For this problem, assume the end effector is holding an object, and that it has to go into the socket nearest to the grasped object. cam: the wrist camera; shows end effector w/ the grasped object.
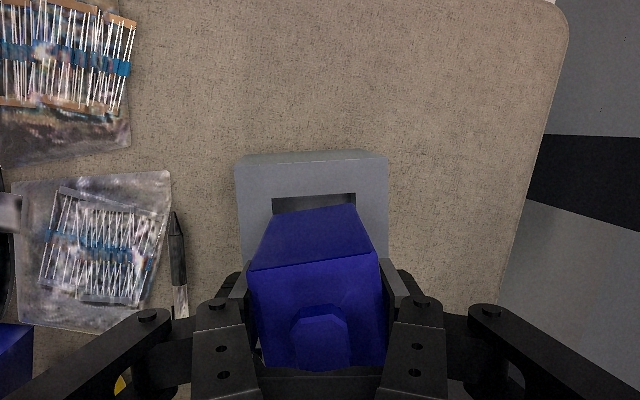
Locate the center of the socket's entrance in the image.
(316, 236)

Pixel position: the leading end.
(318, 247)

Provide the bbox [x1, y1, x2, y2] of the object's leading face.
[271, 201, 364, 290]

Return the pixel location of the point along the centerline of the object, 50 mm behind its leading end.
(320, 287)

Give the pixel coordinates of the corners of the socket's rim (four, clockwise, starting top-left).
(270, 198), (355, 192), (358, 271), (277, 278)

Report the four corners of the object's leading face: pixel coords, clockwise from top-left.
(271, 214), (353, 201), (364, 278), (285, 290)

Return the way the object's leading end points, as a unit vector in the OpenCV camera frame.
[-0.01, -0.20, 0.98]

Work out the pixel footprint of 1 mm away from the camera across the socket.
1.6

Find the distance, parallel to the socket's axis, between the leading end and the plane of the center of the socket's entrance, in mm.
17.6 mm

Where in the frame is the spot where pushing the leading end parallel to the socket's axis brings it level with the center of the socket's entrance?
(315, 237)

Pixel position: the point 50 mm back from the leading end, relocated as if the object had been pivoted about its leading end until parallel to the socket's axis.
(332, 286)

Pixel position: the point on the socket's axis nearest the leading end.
(319, 245)

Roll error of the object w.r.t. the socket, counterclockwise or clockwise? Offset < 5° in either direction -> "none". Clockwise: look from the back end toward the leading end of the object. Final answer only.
counterclockwise

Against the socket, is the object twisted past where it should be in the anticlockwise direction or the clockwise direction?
anticlockwise

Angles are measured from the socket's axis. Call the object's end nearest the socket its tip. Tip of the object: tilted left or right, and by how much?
Right by 6°

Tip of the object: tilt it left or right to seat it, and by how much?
Left by 6°

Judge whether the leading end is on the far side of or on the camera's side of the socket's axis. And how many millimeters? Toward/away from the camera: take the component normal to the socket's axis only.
far side, 0.8 mm

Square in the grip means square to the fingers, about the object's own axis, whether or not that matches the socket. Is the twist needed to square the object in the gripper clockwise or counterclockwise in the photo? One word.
clockwise

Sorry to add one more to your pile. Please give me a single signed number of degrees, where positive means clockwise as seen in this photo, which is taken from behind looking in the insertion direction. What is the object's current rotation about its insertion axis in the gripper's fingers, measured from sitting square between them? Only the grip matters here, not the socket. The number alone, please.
-8
